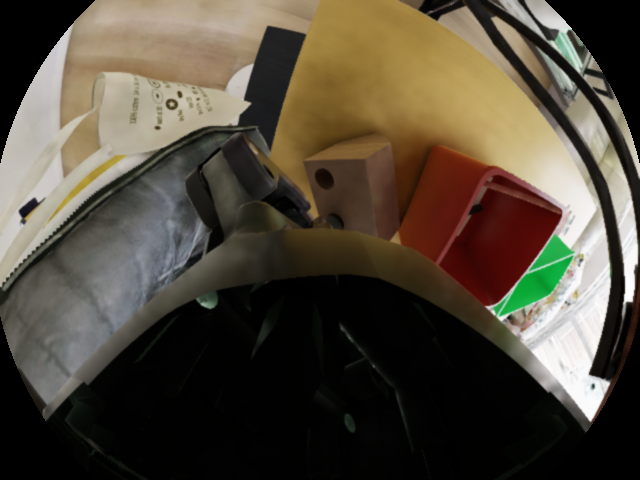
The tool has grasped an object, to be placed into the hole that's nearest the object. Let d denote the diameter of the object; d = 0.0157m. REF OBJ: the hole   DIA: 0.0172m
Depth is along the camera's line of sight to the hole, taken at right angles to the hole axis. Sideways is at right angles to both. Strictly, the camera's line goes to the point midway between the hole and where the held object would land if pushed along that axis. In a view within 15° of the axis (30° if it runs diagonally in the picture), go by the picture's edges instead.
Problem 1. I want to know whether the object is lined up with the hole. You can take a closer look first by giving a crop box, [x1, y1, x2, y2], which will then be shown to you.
[300, 160, 400, 260]
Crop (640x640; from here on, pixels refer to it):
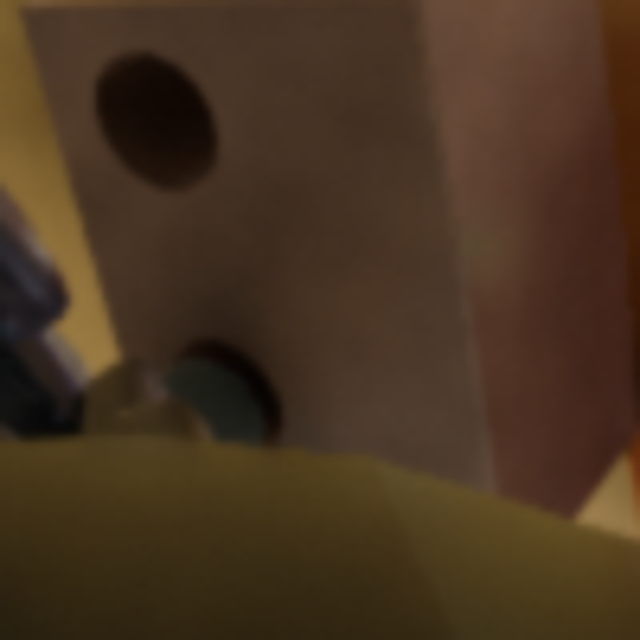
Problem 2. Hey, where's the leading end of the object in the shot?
[215, 408]
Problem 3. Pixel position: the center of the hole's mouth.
[225, 398]
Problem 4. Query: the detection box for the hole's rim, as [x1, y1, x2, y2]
[169, 338, 284, 456]
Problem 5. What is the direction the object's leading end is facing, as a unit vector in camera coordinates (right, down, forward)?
[0.56, -0.54, 0.63]
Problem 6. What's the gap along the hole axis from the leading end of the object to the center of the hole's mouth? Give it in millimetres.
0.9 mm
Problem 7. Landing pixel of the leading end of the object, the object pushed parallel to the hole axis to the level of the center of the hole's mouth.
[220, 404]
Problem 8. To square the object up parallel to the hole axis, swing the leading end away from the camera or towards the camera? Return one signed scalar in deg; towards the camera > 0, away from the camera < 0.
+5.0
